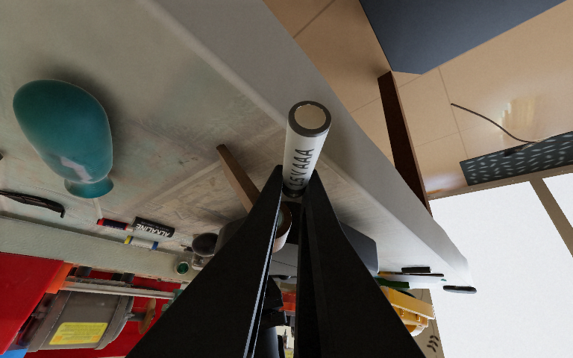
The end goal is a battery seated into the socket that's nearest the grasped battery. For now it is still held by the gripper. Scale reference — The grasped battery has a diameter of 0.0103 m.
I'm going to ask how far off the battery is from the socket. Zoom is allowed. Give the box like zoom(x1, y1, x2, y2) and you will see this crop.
zoom(210, 80, 370, 240)
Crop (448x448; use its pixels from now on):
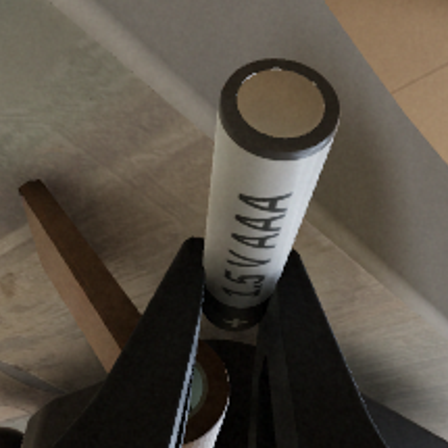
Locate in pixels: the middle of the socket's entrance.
(169, 385)
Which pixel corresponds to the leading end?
(232, 304)
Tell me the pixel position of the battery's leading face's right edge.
(265, 309)
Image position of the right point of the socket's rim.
(202, 391)
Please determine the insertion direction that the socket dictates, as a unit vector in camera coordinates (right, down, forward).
[-0.09, 0.51, 0.86]
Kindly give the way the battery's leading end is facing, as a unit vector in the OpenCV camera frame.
[-0.06, 0.42, 0.90]
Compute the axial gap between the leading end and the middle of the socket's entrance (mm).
20 mm
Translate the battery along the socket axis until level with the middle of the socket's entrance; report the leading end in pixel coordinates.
(219, 356)
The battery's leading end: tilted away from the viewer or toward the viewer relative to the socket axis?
away
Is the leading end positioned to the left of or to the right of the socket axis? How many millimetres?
right, 8 mm
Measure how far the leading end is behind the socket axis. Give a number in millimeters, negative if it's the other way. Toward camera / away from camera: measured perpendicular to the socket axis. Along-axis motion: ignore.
7
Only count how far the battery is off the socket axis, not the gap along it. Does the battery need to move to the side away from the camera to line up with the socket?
No
